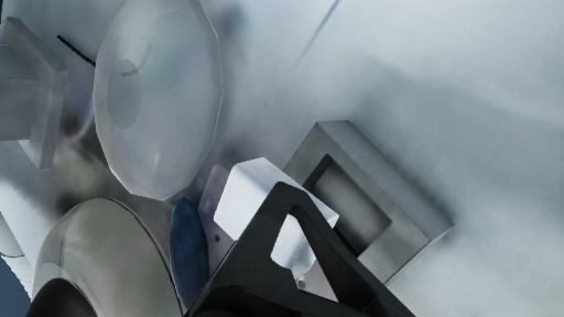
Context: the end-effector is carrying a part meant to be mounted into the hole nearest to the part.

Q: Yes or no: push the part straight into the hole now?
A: No. Swing the part's tail end 5.1 degrees toward the top of the picture, pivoting on its leading end. Twist it 9.8 degrees clockwise, as seen from its tail end. Move the part 6.3 mm toward the bottom of the picture and 9.8 mm toward the viewer. Then push it straight in.

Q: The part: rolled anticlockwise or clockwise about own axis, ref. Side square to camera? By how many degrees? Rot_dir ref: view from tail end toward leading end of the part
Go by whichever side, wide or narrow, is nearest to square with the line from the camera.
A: Anticlockwise, 32.4 degrees
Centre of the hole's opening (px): (338, 208)
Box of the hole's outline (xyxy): [292, 151, 392, 266]
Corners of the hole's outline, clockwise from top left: (327, 151), (392, 221), (349, 266), (292, 198)
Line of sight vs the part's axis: 40.1 degrees
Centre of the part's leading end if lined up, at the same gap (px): (307, 219)
